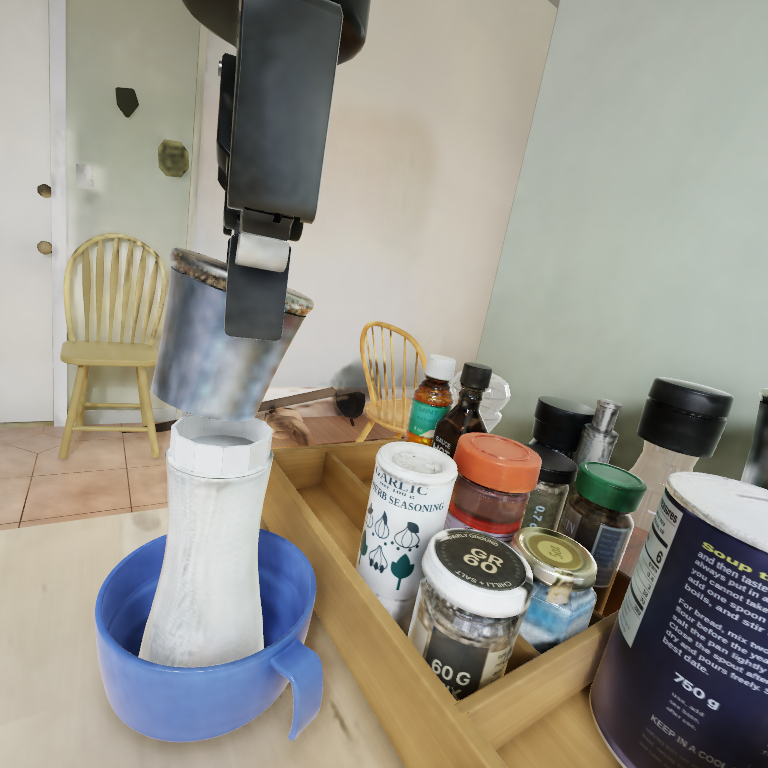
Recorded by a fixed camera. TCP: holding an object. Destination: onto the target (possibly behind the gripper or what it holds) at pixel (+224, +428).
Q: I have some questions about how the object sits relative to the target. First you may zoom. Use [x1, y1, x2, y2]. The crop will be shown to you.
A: [70, 270, 340, 540]
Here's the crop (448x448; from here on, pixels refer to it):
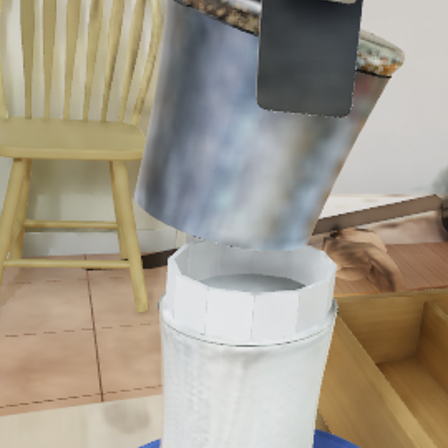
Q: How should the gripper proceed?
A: Swing the object's rear end 12° left, pivoting on its bottom. Move the object 8.9 mm right and 12.2 mm to the near side. Then slide it straight on.
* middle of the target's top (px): (256,262)
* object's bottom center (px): (226,215)
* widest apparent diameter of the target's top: 168 px
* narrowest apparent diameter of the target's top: 60 px
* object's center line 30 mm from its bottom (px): (258,118)
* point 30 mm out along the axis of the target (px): (265,158)
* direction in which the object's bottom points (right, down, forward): [-0.37, 0.92, 0.15]
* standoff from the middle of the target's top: 8.9 mm
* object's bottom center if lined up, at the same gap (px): (258,232)
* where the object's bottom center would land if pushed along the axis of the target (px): (223,244)
